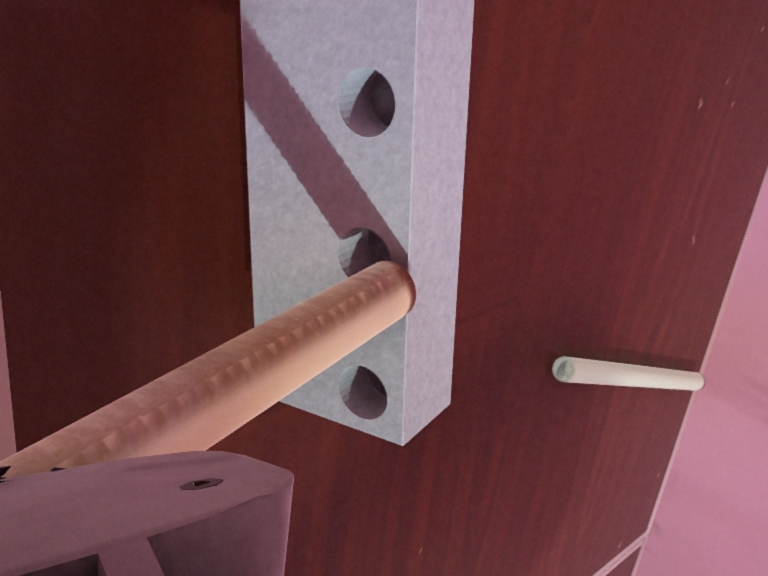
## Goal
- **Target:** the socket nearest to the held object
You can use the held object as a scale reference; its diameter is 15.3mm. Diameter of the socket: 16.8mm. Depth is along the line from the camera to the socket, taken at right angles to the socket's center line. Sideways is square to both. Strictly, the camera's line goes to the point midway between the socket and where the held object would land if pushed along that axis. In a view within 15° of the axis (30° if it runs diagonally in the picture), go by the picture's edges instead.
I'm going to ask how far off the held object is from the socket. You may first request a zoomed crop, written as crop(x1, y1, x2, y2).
crop(250, 150, 520, 420)
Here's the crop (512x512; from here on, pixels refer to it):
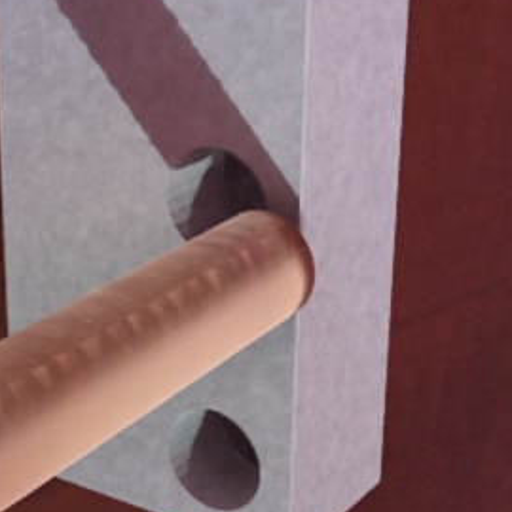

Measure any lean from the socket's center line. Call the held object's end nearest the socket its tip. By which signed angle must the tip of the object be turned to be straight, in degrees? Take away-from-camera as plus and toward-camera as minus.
-2°

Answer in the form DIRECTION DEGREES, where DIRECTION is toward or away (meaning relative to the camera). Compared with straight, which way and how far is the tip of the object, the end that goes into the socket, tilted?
away 2

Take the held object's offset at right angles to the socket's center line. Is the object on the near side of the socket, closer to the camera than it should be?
Yes
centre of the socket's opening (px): (216, 205)
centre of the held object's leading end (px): (265, 264)
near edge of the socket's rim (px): (259, 181)
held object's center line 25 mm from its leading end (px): (163, 325)
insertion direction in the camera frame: [0.53, -0.30, 0.79]
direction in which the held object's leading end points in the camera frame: [0.50, -0.30, 0.81]

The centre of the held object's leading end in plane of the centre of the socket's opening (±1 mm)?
no
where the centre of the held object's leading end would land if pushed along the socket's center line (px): (283, 254)
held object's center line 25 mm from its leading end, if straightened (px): (157, 325)
